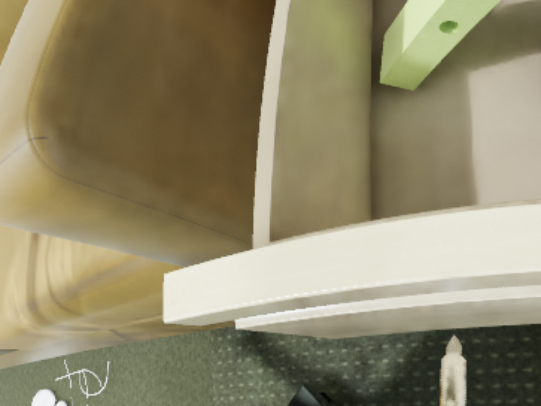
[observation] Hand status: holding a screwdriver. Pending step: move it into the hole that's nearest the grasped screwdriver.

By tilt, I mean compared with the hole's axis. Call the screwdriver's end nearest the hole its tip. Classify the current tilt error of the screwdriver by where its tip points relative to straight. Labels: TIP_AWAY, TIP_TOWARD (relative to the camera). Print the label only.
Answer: TIP_AWAY
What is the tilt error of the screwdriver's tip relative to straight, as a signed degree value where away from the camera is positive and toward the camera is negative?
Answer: +29°
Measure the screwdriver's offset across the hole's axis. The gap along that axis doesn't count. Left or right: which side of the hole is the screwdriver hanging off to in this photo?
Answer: right
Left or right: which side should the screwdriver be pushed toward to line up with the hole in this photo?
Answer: left
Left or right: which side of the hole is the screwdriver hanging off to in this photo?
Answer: right
